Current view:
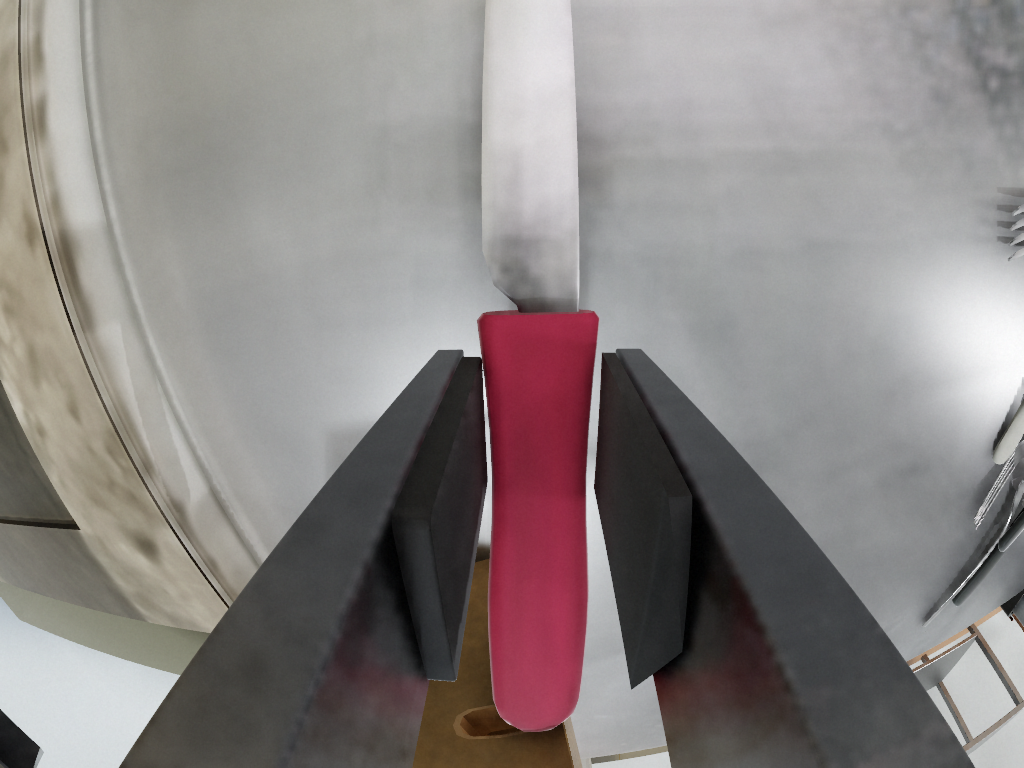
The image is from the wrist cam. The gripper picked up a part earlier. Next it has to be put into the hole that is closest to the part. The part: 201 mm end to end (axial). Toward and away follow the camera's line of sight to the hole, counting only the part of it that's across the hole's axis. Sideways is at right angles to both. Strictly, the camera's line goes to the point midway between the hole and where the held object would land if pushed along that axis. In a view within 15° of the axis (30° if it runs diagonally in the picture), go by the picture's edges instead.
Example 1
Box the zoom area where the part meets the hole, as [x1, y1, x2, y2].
[280, 378, 670, 768]
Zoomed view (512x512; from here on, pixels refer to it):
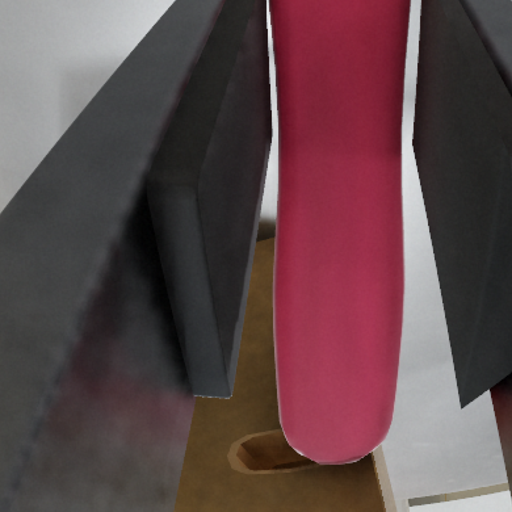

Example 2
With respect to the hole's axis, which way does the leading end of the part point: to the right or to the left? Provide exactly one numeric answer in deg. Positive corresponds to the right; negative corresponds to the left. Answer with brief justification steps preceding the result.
Leading end at (336, 455)
50 mm back along its center line: (341, 271)
If it were straight, that would be at (249, 318)
The difference has a component of 104.3 px to the right
At about 7.1 px/mm, that's 104.3 / 7.1 = 14.7 mm
Its tail end leans asin(14.7 / 50) = 17° that way, so its leading end points to the left
=> -17

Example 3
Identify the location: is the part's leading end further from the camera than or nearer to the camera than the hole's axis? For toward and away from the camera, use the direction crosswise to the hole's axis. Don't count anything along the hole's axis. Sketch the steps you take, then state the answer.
Leading end at (336, 455), hole at (287, 449)
Gap along the axis ≈ 3.5 mm
Pushed straight in, it lands at (340, 461)
Its miss has a component of 38.1 px nearer to the camera
Scale that way ≈ 4.21 px/mm
Offset = 38.1 / 4.21 = 9.0 mm
=> Nearer

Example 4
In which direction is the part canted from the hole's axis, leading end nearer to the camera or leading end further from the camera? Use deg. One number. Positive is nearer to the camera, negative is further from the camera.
0

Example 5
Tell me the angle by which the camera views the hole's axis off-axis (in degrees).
29°

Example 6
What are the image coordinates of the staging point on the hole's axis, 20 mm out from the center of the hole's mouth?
(255, 408)

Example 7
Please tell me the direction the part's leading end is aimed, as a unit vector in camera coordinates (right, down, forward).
[0.02, 0.96, 0.28]
